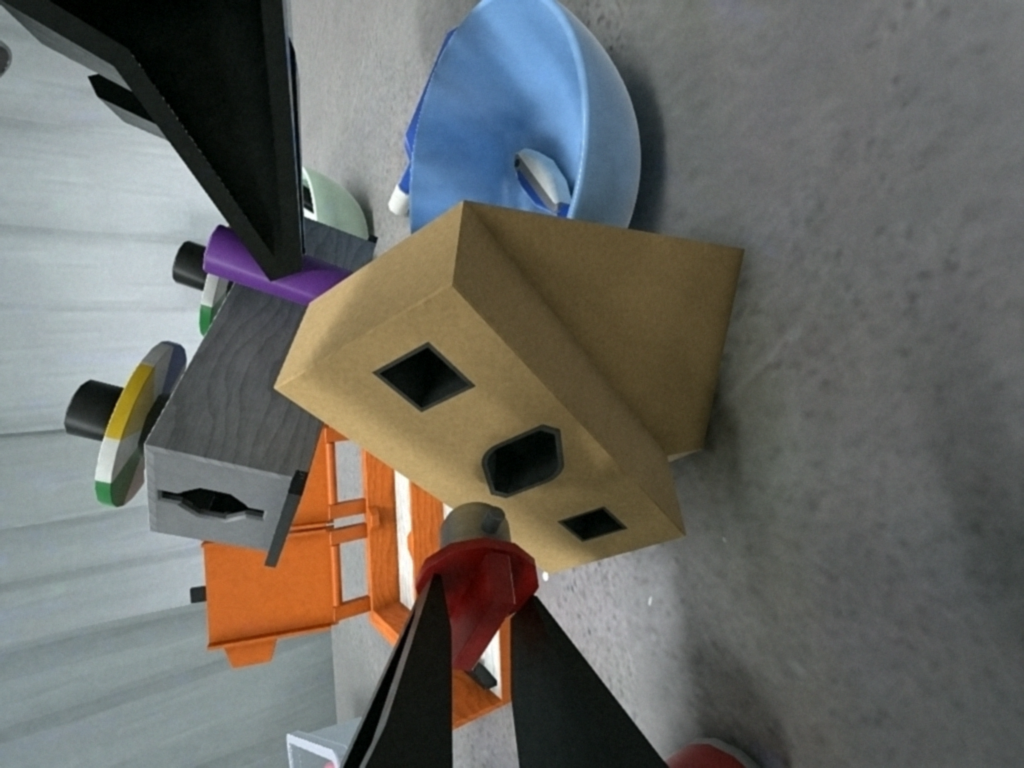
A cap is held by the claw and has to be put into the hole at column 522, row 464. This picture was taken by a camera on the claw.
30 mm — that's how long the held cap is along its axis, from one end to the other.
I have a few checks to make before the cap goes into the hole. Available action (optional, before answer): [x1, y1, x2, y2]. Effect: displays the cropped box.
[170, 378, 560, 768]
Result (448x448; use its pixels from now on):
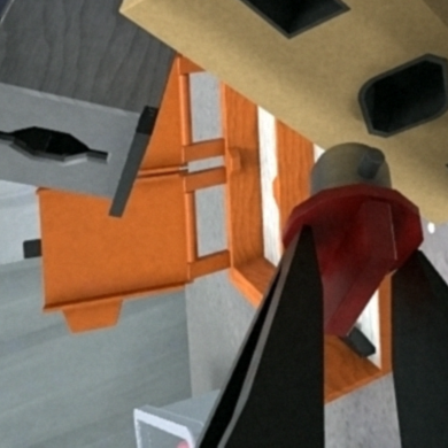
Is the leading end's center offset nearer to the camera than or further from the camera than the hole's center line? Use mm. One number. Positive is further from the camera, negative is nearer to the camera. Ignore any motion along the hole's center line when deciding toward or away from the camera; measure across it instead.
7
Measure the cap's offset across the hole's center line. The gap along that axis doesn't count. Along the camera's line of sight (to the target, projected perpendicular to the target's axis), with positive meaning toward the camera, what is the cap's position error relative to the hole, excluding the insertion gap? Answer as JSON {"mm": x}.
{"mm": -7}
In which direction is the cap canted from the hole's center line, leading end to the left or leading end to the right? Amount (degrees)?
left, 6°
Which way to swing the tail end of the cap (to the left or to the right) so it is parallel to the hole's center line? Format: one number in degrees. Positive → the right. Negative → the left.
-6
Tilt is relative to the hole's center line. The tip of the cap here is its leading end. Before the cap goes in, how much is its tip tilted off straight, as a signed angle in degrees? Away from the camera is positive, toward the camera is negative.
+14°
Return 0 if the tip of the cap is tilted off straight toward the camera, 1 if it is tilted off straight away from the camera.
1
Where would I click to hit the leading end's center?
(349, 165)
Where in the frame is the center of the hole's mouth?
(405, 99)
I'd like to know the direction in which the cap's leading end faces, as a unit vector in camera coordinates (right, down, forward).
[-0.11, -0.55, 0.83]
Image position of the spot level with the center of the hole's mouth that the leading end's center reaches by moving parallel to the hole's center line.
(352, 115)
